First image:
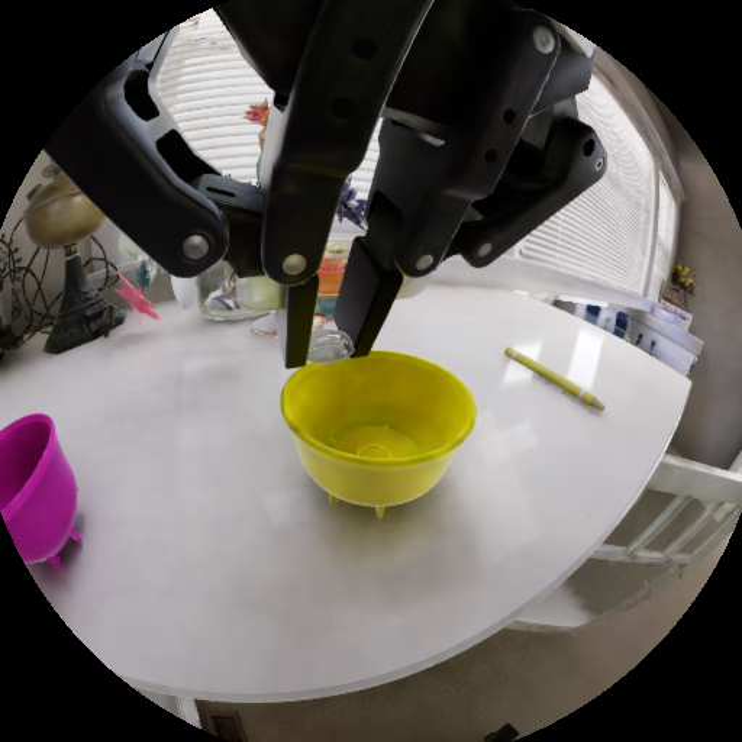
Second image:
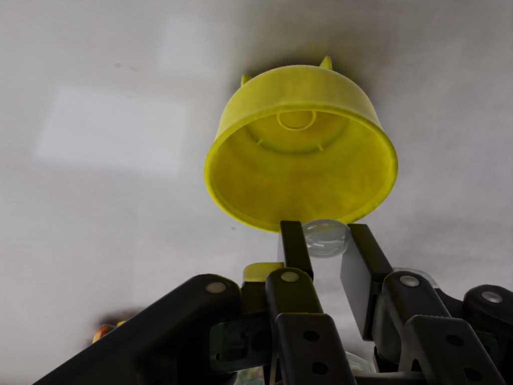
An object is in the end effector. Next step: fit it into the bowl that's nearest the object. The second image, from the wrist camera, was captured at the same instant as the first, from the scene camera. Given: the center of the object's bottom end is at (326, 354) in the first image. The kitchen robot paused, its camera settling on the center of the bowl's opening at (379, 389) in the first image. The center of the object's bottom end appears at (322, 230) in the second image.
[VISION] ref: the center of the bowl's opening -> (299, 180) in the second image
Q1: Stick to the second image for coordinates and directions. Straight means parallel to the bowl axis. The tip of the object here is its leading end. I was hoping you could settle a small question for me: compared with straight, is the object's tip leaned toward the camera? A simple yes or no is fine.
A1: Yes
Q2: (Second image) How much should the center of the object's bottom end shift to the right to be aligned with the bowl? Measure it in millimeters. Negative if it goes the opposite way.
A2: -6
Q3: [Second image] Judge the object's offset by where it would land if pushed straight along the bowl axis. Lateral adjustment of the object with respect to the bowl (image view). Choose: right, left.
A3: Left
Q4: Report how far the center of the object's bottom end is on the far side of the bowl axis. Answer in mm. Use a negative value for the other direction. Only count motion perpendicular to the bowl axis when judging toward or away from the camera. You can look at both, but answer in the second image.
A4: 22
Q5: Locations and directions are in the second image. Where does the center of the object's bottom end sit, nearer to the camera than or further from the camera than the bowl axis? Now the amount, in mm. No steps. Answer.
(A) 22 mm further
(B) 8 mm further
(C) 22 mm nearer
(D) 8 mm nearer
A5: A
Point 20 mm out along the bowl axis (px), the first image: (385, 326)
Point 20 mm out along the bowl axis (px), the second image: (302, 233)
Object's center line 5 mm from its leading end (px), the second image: (323, 243)
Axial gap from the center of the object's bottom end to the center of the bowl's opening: 4 mm
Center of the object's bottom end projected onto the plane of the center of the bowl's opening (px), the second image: (322, 221)
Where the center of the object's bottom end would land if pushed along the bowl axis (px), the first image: (326, 365)
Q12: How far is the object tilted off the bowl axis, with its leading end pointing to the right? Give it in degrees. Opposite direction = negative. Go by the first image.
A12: 1
